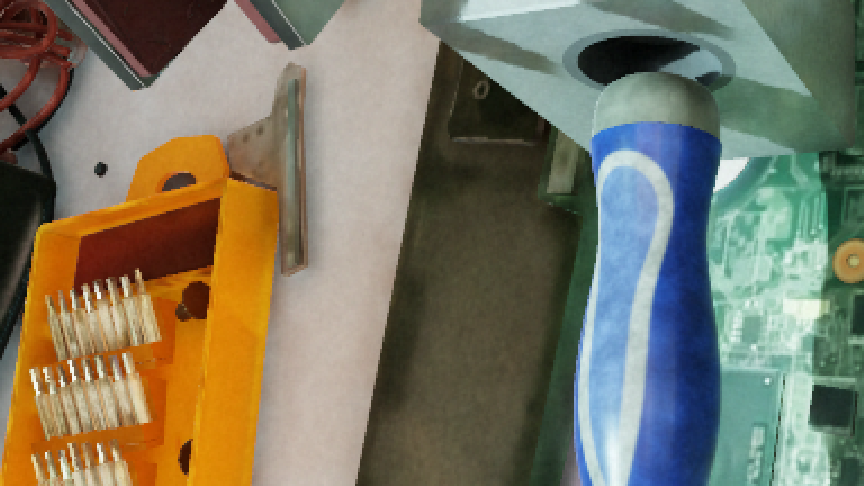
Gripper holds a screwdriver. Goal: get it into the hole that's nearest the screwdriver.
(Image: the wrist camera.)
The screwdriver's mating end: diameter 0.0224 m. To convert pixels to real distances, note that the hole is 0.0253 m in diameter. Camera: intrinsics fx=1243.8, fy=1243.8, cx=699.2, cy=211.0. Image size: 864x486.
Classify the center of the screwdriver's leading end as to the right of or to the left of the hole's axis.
right
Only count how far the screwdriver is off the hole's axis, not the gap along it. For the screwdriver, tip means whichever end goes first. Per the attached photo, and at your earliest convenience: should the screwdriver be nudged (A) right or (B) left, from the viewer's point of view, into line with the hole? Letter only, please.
B
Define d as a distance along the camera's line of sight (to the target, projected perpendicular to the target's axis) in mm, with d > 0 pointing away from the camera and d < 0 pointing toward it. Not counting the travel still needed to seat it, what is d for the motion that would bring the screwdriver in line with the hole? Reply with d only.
-4.8
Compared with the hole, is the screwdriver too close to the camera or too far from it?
Too far
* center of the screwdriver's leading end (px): (658, 82)
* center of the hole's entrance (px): (649, 66)
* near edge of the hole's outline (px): (651, 35)
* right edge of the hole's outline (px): (721, 70)
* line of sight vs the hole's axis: 66.4°
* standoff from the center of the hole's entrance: 0.9 mm
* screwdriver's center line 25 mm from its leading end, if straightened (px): (651, 216)
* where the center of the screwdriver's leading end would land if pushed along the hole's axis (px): (658, 77)
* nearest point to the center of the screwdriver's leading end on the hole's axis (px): (649, 71)
